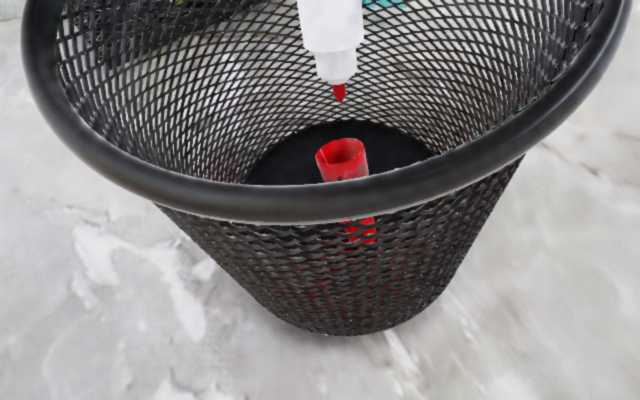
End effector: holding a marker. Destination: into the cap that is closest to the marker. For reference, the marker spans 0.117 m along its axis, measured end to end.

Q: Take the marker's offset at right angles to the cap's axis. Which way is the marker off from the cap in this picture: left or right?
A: right
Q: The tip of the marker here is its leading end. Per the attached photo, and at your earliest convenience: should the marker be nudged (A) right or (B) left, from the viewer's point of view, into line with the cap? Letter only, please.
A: B
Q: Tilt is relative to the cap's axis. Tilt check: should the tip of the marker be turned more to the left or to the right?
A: right
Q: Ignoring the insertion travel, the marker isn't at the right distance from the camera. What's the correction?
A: Move it farther from the camera.
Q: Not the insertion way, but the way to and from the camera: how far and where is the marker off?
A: 3.8 mm too close to the camera
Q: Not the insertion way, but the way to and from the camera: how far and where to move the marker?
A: 3.8 mm farther from the camera
